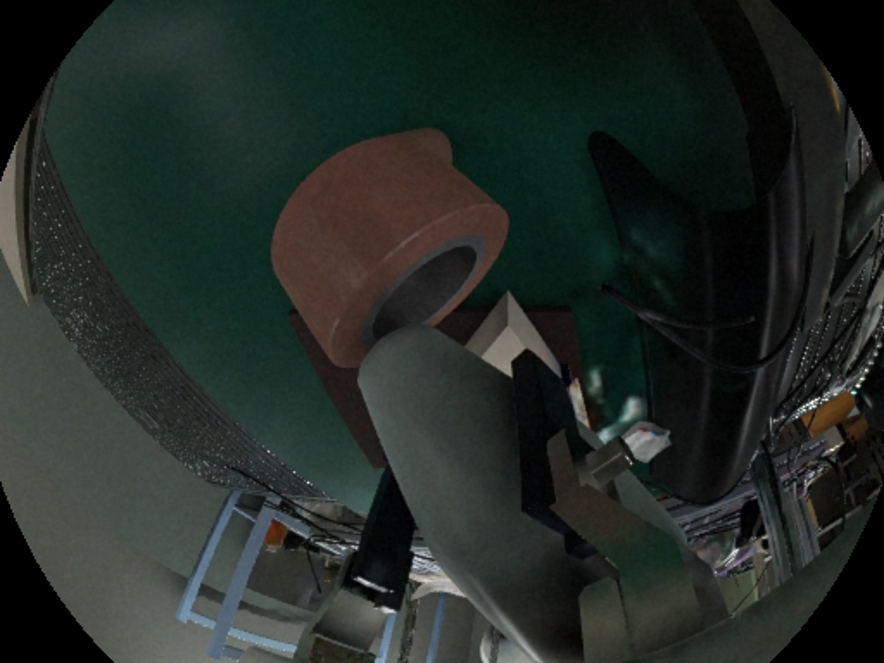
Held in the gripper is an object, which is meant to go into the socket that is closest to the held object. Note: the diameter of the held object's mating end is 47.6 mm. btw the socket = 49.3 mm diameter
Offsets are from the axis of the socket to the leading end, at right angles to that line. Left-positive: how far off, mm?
22.7 mm
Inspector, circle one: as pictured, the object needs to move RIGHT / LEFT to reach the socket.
Right
